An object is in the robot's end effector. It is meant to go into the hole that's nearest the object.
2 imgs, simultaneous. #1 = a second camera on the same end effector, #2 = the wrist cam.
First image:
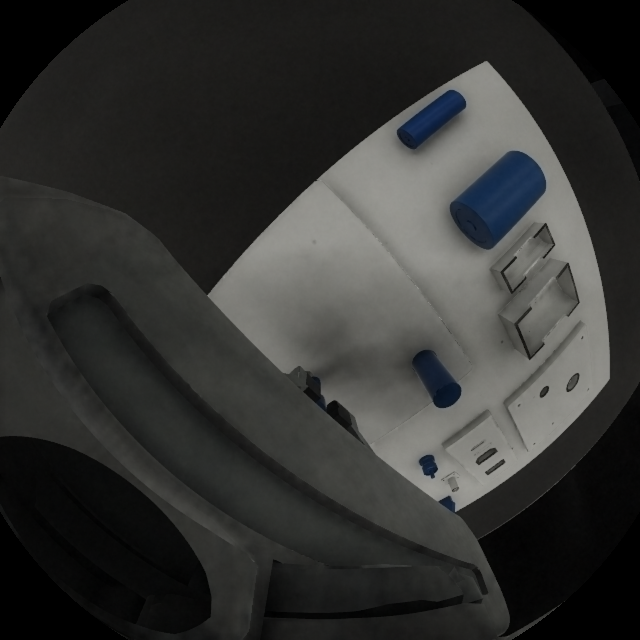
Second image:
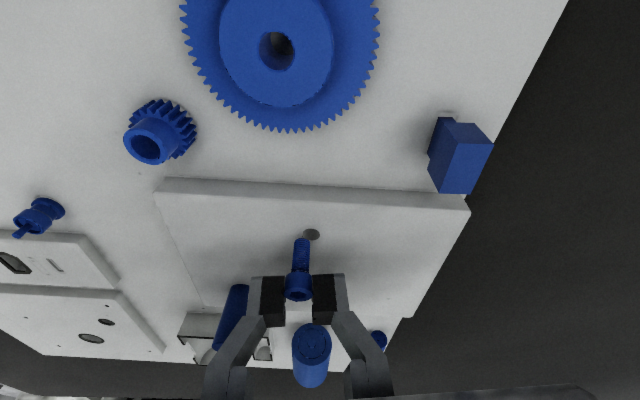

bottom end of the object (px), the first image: (313, 382)
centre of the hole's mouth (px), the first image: (306, 377)
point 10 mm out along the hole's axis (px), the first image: (304, 386)
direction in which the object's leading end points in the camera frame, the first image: [-0.01, -0.28, 0.96]
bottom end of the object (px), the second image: (302, 242)
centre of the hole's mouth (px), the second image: (311, 234)
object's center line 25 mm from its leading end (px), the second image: (298, 287)
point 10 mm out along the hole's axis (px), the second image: (309, 250)
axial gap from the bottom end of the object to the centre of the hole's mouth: 3.5 mm
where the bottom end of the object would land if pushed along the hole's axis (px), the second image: (302, 237)
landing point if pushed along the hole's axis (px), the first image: (313, 379)
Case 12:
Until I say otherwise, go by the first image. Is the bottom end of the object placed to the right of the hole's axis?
yes
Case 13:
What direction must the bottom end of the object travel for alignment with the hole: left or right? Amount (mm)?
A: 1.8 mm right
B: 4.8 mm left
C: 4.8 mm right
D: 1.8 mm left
B
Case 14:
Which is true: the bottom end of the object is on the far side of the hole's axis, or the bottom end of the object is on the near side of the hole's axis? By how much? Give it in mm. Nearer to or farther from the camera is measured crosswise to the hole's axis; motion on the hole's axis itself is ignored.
far side, 1.0 mm
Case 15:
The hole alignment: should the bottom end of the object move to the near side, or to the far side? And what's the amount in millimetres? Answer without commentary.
near side, 1.0 mm
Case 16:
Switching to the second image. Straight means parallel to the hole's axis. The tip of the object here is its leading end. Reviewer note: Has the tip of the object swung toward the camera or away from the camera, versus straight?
The tip has swung 4° toward the camera.
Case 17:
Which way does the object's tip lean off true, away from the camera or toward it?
Toward
